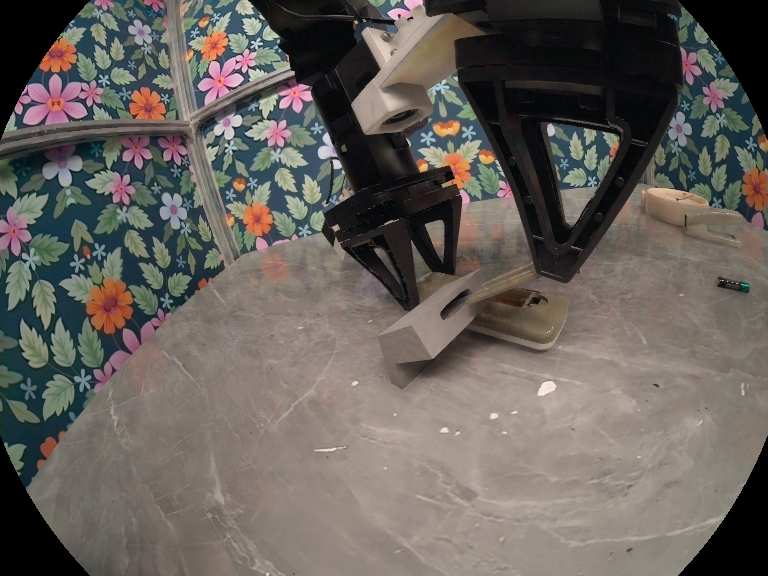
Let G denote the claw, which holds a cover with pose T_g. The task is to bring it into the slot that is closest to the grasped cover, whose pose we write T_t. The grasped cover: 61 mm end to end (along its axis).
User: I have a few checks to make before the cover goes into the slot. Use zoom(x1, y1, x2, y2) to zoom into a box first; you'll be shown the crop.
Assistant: zoom(410, 240, 550, 380)
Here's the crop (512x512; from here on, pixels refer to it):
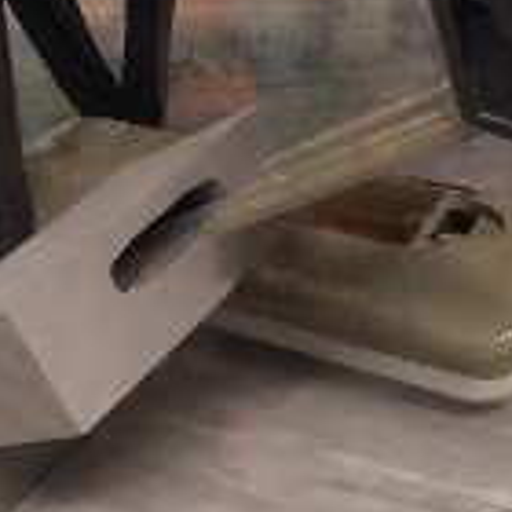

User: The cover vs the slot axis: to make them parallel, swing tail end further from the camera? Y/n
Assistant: no

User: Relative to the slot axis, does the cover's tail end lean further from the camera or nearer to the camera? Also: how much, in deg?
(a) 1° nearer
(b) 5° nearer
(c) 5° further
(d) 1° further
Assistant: c

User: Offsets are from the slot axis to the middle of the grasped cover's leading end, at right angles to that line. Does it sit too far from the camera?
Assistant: Yes.

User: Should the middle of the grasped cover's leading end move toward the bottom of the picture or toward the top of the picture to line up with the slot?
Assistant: down
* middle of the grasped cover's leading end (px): (237, 197)
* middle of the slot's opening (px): (172, 232)
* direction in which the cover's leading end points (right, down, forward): [-0.52, 0.30, 0.80]
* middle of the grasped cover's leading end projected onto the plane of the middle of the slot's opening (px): (216, 205)
